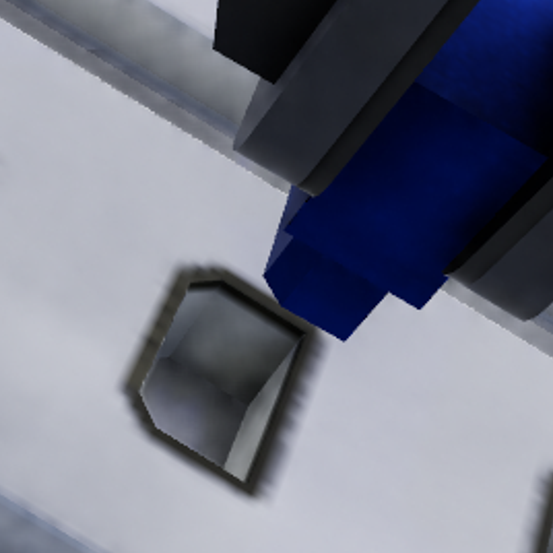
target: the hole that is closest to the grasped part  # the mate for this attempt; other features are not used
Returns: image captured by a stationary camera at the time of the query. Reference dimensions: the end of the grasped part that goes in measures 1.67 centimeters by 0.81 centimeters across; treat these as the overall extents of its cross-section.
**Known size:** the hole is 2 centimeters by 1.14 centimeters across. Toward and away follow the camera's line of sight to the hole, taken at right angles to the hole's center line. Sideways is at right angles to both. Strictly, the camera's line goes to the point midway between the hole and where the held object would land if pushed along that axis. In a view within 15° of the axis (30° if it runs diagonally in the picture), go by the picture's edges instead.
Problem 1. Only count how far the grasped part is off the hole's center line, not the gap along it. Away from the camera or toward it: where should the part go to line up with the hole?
Away from it
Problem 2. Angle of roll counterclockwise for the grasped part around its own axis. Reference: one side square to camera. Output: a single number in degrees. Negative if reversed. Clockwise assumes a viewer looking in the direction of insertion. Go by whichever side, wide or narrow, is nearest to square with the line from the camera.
15
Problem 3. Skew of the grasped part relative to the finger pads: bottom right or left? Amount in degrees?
Right, 1°
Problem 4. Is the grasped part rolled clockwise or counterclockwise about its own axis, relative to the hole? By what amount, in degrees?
Counterclockwise, 4°
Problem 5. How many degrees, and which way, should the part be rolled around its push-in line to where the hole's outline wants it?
4° clockwise.
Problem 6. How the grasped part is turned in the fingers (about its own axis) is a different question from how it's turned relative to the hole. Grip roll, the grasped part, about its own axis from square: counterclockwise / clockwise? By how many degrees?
Counterclockwise, 1°
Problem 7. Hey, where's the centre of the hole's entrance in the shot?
[222, 369]
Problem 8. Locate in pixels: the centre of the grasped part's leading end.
[320, 250]
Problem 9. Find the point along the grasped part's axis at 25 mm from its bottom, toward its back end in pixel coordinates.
[489, 38]
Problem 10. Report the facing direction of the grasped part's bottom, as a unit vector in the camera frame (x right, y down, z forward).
[-0.42, 0.63, 0.65]
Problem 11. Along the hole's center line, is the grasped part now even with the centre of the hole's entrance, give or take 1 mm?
No
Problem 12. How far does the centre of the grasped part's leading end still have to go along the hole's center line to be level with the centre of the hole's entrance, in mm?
19.3 mm
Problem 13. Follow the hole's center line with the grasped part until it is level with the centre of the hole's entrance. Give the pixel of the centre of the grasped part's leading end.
[213, 388]
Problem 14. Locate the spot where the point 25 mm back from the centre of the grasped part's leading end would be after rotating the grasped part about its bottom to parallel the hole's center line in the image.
[486, 36]
